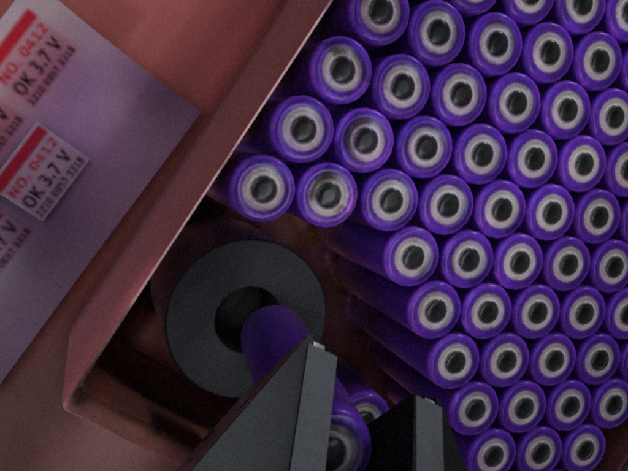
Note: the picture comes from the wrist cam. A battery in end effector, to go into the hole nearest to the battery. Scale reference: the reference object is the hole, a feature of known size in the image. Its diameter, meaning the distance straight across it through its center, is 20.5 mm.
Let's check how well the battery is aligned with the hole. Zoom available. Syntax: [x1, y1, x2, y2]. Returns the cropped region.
[140, 190, 330, 380]
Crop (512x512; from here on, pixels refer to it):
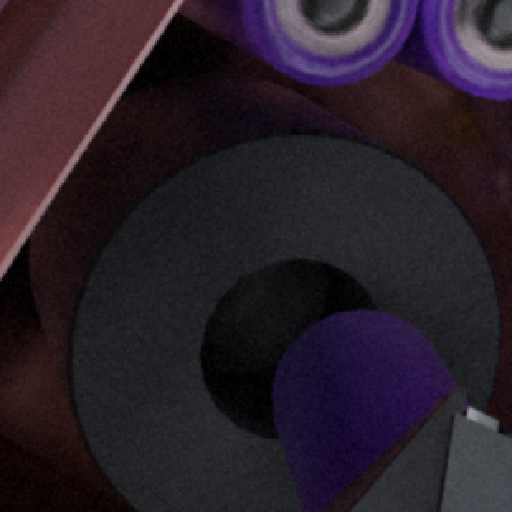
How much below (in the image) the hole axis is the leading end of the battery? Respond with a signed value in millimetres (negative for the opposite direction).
0.9
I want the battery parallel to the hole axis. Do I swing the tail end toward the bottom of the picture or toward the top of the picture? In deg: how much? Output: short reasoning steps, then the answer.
Leading end at (356, 389)
10 mm back along its center line: (372, 424)
If it were straight, that would be at (382, 419)
The difference has a component of 4.2 px toward the bottom of the picture
At about 9.74 px/mm, that's 4.2 / 9.74 = 0.4 mm
Its tail end leans asin(0.4 / 10) = 2° that way, so its leading end points toward the top of the picture
Answer: 2° up
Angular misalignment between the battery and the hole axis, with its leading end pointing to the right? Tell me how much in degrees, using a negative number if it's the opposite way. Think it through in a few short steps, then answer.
Leading end at (356, 389)
10 mm back along its center line: (372, 424)
If it were straight, that would be at (382, 419)
The difference has a component of 9.9 px to the left
At about 9.85 px/mm, that's 9.9 / 9.85 = 1.0 mm
Its tail end leans asin(1.0 / 10) = 6° that way, so its leading end points to the right
Answer: 6
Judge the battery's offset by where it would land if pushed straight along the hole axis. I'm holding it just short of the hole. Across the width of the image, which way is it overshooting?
To the right.
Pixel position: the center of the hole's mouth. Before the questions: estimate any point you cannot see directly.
(294, 350)
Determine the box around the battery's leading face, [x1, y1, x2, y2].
[271, 307, 440, 470]
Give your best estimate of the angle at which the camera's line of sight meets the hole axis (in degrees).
21
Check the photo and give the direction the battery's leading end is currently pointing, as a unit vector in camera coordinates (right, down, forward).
[-0.22, -0.20, 0.96]
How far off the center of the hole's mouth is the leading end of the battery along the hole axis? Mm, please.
12.9 mm
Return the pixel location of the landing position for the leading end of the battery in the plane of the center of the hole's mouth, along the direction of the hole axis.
(326, 355)
